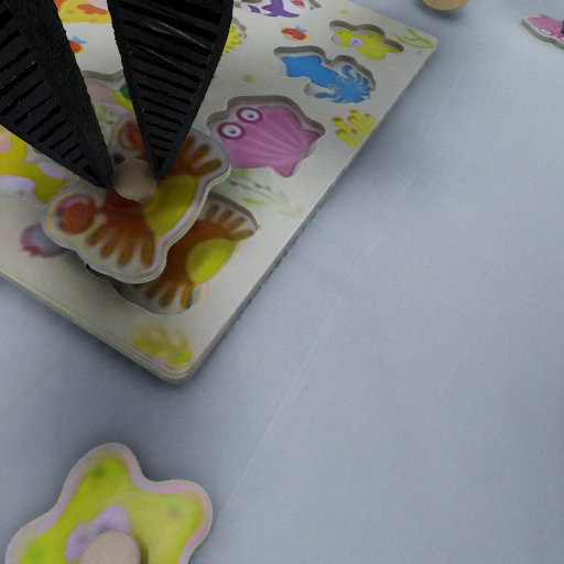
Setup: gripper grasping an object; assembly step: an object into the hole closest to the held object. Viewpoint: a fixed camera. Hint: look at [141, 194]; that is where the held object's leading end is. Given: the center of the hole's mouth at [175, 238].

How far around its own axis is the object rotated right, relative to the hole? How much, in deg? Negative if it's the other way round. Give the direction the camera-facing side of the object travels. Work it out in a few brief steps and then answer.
Across its lower end, its midline runs from [86, 265] to [189, 131]
Matched to the hole, that would run from [80, 261] to [194, 134]
So it's rolled about 4° right
So: 4
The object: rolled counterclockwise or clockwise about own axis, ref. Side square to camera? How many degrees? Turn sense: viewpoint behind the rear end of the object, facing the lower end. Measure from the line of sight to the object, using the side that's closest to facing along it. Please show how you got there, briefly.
Across its lower end, its midline runs from [86, 265] to [189, 131]
Square to the camera, that would run from [55, 232] to [219, 158]
So it's rolled about 31° counterclockwise
So: 31 deg counterclockwise
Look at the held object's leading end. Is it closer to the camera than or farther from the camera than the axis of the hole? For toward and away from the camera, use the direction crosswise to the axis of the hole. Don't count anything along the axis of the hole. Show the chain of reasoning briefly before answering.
Lower end at [141, 194], hole at [175, 238]
Gap along the axis ≈ 18.7 mm
Pushed straight in, it lands at [147, 230]
Its miss has a component of 10.6 px farther from the camera
Scale that way ≈ 2.06 px/mm
Offset = 10.6 / 2.06 = 5.1 mm
So: Farther
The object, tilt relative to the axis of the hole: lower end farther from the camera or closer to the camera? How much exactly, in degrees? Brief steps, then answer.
Lower end at [141, 194]
10 mm back along its center line: [132, 176]
If it were straight, that would be at [137, 170]
The difference has a component of 4.7 px closer to the camera
At about 2.2 px/mm, that's 4.7 / 2.2 = 2.1 mm
Its rear end leans asin(2.1 / 10) = 12° that way, so its lower end points farther from the camera
So: 12 deg farther
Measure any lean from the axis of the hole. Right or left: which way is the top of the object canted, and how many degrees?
Left, 10 degrees
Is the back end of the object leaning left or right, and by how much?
Left, 10°
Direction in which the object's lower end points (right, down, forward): [-0.04, 0.33, 0.94]
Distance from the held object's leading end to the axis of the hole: 10.9 mm
